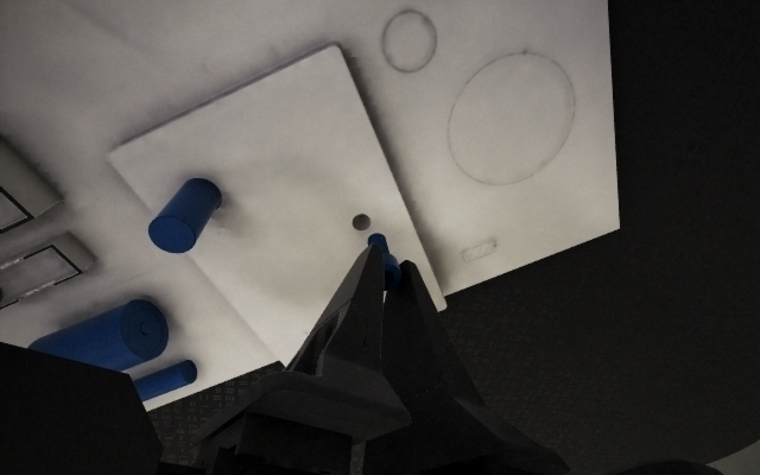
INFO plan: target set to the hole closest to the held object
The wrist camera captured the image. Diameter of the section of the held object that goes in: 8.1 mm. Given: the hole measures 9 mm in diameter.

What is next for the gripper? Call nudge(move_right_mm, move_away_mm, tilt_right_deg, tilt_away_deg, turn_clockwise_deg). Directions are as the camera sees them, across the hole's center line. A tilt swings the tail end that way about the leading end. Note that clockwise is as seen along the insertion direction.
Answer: nudge(-5.3, 1.7, 0, 1, 0)
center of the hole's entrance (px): (361, 222)
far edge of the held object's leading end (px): (377, 248)
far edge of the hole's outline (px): (363, 230)
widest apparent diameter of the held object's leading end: 19 px
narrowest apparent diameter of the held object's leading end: 16 px
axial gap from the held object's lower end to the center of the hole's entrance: 21.4 mm
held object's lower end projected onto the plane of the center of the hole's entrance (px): (371, 217)
